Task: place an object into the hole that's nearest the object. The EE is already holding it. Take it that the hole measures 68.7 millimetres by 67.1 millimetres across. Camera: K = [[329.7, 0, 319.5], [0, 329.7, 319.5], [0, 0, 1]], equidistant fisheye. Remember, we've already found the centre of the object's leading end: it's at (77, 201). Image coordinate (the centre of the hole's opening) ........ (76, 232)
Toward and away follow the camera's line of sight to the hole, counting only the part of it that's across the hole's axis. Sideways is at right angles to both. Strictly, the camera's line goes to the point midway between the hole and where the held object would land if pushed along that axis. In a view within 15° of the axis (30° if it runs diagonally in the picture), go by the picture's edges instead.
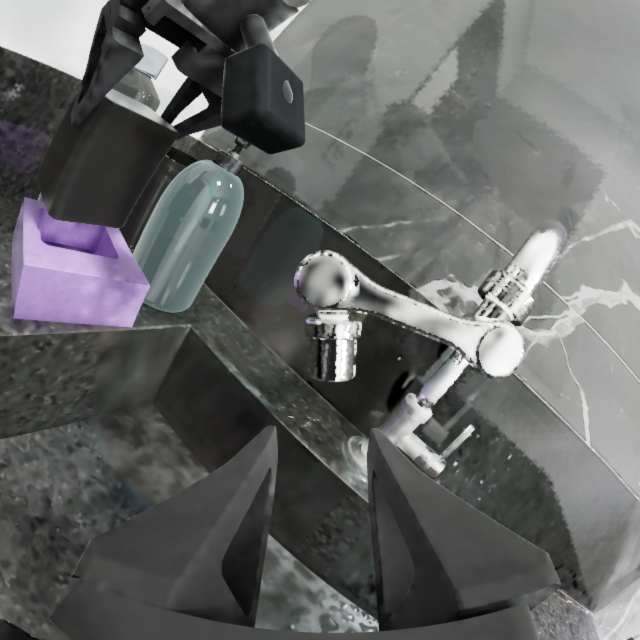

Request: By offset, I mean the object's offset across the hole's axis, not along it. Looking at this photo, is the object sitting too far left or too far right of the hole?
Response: It's sitting too far left.
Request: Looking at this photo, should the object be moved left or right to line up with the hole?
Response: It should be moved right.
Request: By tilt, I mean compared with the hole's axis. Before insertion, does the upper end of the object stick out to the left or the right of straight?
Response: right
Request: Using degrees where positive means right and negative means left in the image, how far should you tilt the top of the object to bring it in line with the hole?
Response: -2°
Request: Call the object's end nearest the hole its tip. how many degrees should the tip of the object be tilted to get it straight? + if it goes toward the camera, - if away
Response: +5°
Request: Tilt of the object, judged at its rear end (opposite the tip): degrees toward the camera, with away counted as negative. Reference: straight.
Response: 5°
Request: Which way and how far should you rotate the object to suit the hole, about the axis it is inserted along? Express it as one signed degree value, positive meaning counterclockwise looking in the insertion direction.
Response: -13°
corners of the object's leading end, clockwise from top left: (34, 175), (99, 189), (125, 230), (49, 219)
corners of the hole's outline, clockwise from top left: (38, 207), (103, 224), (120, 260), (41, 243)
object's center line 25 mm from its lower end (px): (91, 173)
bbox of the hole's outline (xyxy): [38, 207, 120, 260]
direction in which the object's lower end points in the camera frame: [-0.64, 0.71, 0.29]
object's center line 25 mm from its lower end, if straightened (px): (90, 172)
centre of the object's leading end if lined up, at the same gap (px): (87, 204)
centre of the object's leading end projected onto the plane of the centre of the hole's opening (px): (66, 230)
